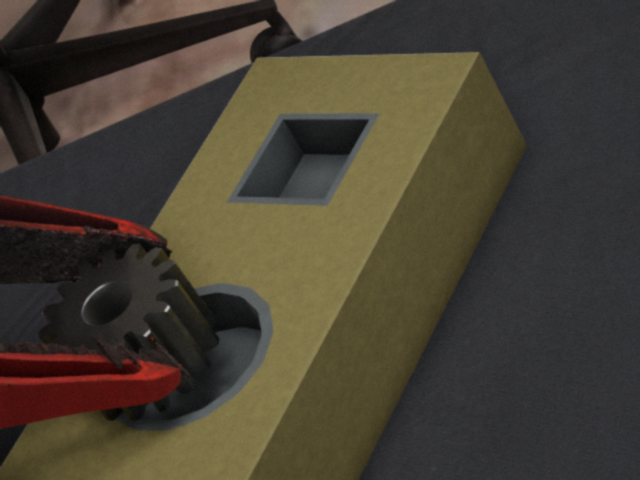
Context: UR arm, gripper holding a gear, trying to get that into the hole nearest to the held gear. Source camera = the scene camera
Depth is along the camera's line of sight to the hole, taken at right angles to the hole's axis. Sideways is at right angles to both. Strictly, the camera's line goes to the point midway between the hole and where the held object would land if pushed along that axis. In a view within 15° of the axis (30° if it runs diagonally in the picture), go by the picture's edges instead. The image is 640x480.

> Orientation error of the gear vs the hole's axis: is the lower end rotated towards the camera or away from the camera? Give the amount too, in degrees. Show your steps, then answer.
If it were straight, the gear would be seen about 52° from end-on
It's seen about 51° from end-on
Its tail end leans 52 - 51 = 1° towards the camera, so its lower end points away from the camera
Final answer: Away, 1°

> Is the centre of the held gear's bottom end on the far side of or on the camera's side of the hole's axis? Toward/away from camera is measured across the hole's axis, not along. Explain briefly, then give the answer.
Lower end at x=151, y=360, hole at x=187, y=355
Gap along the axis ≈ 0.8 mm
Pushed straight in, it lands at x=152, y=362
Its miss has a component of 14.9 px away from the camera
Scale that way ≈ 2.25 px/mm
Offset = 14.9 / 2.25 = 6.6 mm
Final answer: Far side

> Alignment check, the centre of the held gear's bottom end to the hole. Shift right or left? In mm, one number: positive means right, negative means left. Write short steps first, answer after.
Lower end at x=151, y=360, hole at x=187, y=355
Gap along the axis ≈ 0.8 mm
Pushed straight in, it lands at x=152, y=362
Its miss has a component of 32.1 px left
Scale that way ≈ 3.66 px/mm
Offset = 32.1 / 3.66 = 8.8 mm
Final answer: +8.8
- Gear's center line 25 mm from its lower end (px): x=107, y=303
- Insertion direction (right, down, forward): [0.42, 0.67, 0.61]
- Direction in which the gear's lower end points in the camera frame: [0.42, 0.65, 0.63]
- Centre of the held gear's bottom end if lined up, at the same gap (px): x=186, y=353
